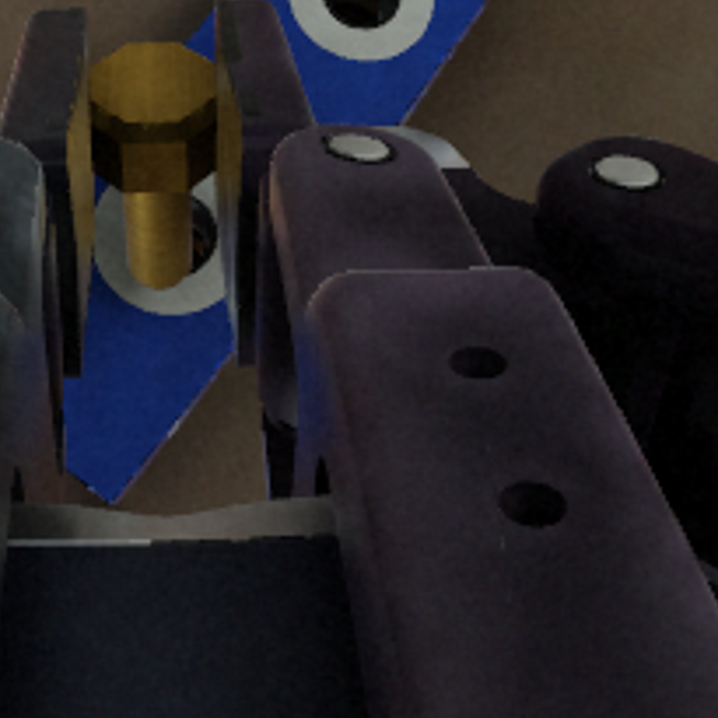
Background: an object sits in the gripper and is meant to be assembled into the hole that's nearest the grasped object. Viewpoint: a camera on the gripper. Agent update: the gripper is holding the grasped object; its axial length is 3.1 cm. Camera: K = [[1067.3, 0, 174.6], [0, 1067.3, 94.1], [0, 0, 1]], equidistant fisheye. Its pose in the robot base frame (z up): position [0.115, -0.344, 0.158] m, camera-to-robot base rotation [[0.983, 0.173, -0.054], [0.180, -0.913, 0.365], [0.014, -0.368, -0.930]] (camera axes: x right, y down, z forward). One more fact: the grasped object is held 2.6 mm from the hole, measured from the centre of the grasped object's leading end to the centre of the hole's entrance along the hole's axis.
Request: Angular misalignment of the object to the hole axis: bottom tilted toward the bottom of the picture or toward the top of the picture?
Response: Down
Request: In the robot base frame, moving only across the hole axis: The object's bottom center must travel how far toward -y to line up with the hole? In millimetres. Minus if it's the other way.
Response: -5.7
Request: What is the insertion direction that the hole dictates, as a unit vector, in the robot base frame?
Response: [0.00, 0.00, -1.00]
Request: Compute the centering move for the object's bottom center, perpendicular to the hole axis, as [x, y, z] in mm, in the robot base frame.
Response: [0.4, 5.7, 0.0]
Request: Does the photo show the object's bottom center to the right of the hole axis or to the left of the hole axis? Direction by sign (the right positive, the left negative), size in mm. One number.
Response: -1.5
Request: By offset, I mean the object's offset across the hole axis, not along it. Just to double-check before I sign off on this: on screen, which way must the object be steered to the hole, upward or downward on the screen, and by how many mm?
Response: Upward, 5.6 mm
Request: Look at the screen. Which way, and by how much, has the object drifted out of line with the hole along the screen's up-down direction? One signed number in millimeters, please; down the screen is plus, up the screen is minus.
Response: +5.6 mm
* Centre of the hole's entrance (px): [172, 233]
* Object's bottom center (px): [160, 271]
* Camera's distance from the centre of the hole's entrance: 13.7 cm
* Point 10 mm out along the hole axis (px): [173, 213]
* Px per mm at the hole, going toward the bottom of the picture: 7.5
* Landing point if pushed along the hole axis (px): [160, 276]
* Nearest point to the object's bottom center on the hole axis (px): [172, 228]
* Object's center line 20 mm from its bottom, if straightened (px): [160, 232]
